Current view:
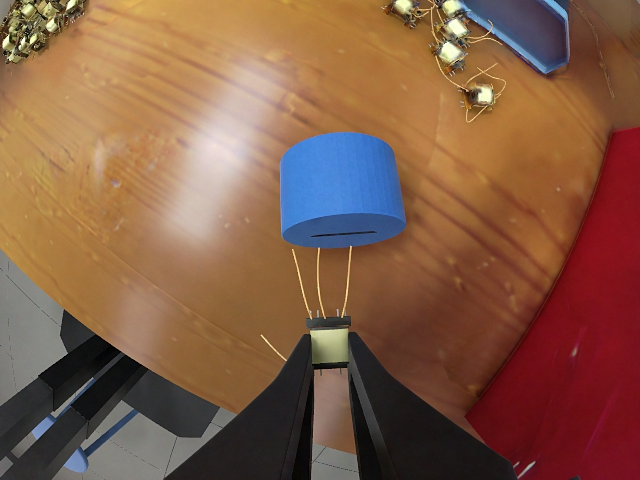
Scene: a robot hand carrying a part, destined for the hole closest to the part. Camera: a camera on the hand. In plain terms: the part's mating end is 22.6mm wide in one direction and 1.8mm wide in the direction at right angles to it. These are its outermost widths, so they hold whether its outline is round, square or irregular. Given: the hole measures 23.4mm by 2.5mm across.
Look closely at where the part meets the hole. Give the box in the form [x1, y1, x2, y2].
[180, 170, 430, 420]
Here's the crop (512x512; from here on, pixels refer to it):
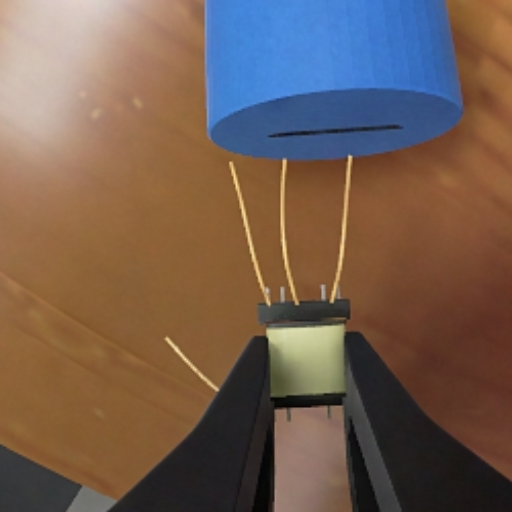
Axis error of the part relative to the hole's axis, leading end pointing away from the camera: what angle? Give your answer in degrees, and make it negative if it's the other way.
-1
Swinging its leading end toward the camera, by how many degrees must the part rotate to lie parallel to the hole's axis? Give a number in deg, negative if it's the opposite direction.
-1
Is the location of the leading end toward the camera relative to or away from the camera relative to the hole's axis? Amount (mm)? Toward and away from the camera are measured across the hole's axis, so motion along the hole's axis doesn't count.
Toward, 9.5 mm
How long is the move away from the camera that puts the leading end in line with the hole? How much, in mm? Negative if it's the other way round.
+9.5
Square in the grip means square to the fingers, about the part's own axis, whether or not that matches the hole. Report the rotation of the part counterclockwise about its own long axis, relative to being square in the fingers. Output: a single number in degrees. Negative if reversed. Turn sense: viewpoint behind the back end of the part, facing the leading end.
-1
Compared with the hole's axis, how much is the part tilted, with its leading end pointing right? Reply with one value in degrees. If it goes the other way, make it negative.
+1
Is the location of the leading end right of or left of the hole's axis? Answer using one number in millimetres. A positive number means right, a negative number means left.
-9.1
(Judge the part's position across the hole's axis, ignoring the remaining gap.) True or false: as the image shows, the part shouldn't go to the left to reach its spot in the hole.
True
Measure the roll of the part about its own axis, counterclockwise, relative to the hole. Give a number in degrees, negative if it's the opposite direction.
-1
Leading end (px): (290, 158)
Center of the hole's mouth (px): (336, 131)
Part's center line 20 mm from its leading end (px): (296, 267)
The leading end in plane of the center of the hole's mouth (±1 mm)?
No
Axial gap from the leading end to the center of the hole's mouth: 7.1 mm
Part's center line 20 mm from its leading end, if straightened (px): (297, 267)
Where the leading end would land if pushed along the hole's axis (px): (288, 121)
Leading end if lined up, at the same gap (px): (339, 165)
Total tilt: 1°
